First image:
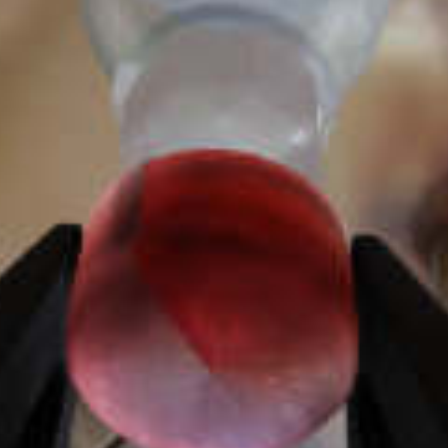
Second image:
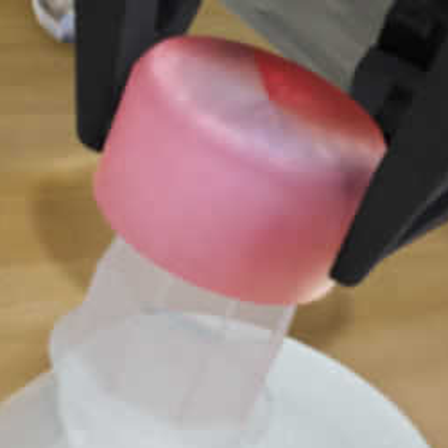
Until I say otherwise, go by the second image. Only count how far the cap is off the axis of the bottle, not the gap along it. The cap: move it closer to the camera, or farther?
Farther

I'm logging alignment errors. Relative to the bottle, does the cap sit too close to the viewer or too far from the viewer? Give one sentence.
It sits too close to the viewer.

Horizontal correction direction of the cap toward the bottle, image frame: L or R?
R

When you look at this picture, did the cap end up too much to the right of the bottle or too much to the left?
left

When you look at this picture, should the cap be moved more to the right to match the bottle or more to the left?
right
